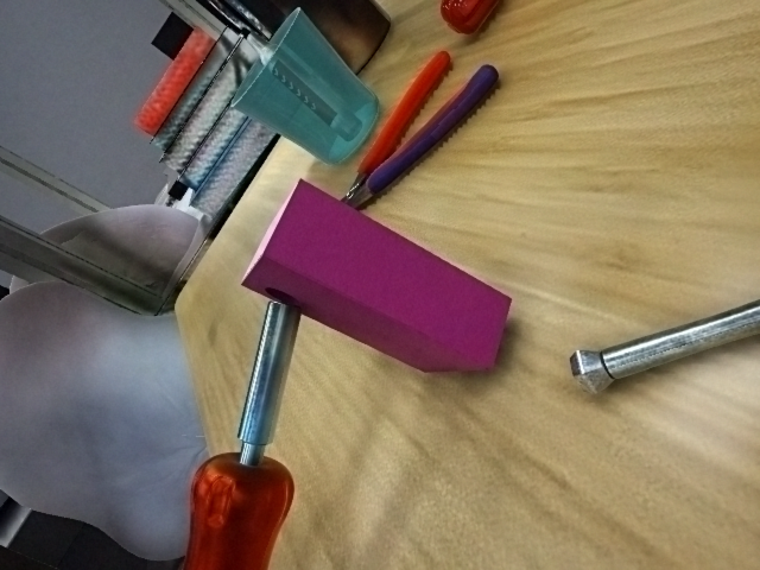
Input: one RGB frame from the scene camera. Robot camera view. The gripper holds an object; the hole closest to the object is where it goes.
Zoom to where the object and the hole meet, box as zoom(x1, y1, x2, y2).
zoom(190, 280, 350, 440)
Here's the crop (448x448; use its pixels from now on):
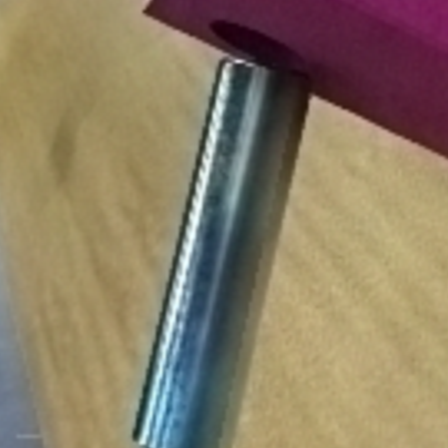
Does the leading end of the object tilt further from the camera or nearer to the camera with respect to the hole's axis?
Nearer
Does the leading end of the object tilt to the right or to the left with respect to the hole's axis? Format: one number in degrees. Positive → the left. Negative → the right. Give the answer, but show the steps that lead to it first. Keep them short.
Leading end at (267,66)
30 mm back along its center line: (204,346)
If it were straight, that would be at (144,333)
The difference has a component of 61.9 px to the right
At about 9.88 px/mm, that's 61.9 / 9.88 = 6.3 mm
Its rear end leans asin(6.3 / 30) = 12° that way, so its leading end points to the left
Final answer: 12
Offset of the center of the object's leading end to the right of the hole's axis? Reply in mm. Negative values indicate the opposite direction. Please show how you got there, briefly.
Leading end at (267,66), hole at (258,45)
Gap along the axis ≈ 1.4 mm
Pushed straight in, it lands at (273,54)
Its miss has a component of 17.5 px to the right
Scale that way ≈ 9.43 px/mm
Offset = 17.5 / 9.43 = 1.9 mm
Final answer: 1.9
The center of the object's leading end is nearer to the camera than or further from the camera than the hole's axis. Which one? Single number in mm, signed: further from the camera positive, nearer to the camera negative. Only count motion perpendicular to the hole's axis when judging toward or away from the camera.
1.1
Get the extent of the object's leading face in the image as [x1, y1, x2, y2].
[219, 55, 315, 76]
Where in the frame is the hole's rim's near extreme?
(263,33)
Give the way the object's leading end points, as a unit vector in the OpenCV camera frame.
[0.19, -0.97, 0.13]
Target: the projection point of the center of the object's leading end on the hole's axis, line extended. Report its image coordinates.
(252,57)
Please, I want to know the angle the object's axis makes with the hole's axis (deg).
16°
